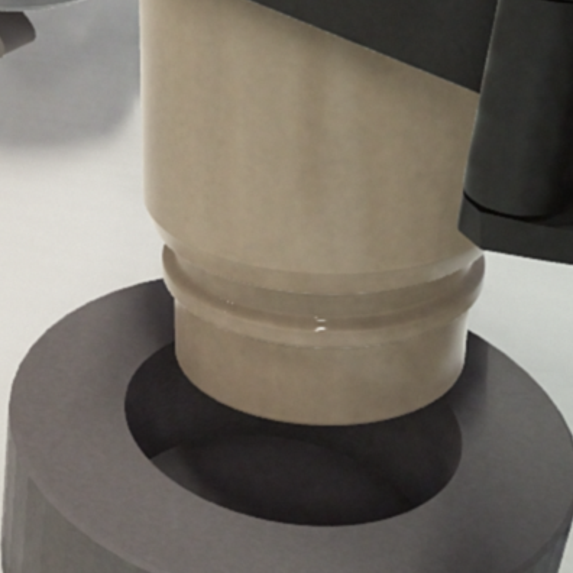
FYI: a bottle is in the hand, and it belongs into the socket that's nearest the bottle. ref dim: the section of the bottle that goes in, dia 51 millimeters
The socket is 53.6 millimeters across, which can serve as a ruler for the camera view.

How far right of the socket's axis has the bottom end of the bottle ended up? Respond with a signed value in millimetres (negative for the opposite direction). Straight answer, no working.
2
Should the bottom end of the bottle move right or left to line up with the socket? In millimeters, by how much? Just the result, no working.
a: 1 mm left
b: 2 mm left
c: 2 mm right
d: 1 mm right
b
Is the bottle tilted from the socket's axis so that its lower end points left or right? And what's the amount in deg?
6 deg right
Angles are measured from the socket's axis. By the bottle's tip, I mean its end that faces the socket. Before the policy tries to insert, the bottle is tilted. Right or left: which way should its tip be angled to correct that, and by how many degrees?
Left, 6 degrees
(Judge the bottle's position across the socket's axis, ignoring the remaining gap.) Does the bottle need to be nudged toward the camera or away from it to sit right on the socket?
Toward it
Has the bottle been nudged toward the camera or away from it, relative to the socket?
Away from it
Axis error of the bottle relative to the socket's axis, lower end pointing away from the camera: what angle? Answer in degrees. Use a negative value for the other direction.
-3
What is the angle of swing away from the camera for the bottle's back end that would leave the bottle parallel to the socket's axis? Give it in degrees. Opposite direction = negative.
-3
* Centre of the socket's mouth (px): (292, 417)
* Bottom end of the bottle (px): (318, 350)
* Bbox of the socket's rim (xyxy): [125, 324, 462, 526]
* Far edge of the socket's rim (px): (307, 328)
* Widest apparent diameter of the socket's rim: 341 px
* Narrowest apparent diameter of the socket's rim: 195 px
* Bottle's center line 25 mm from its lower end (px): (323, 212)
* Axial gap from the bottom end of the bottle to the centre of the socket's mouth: 4 mm
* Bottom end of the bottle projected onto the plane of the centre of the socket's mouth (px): (314, 370)
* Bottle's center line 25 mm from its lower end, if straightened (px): (340, 218)
